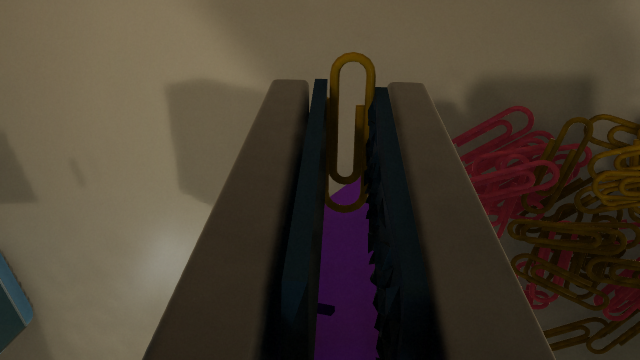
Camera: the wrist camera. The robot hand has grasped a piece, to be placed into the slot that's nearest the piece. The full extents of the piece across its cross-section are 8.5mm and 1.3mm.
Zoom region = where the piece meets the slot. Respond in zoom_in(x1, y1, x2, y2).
zoom_in(130, 0, 490, 360)
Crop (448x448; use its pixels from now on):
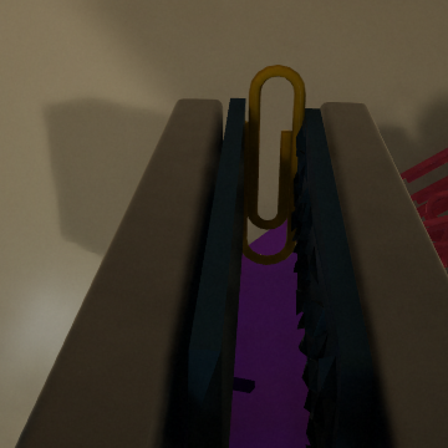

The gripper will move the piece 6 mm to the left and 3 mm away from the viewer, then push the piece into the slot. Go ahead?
Not yet. Twist the piece 11.4 degrees clockwise, as seen from its tail end. Then make that move, and push it straight in.

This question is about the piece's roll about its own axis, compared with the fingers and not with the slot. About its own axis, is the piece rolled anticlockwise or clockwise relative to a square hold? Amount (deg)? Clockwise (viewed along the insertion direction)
Clockwise, 1.8 degrees

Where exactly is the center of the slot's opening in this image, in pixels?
[225, 381]

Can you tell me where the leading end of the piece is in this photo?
[265, 264]

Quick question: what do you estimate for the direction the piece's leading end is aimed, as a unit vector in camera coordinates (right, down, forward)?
[-0.01, 0.85, 0.52]

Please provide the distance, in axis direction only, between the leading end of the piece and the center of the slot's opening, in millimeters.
25 mm

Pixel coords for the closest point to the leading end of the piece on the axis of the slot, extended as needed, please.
[223, 254]

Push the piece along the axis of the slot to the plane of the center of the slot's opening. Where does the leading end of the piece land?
[262, 393]
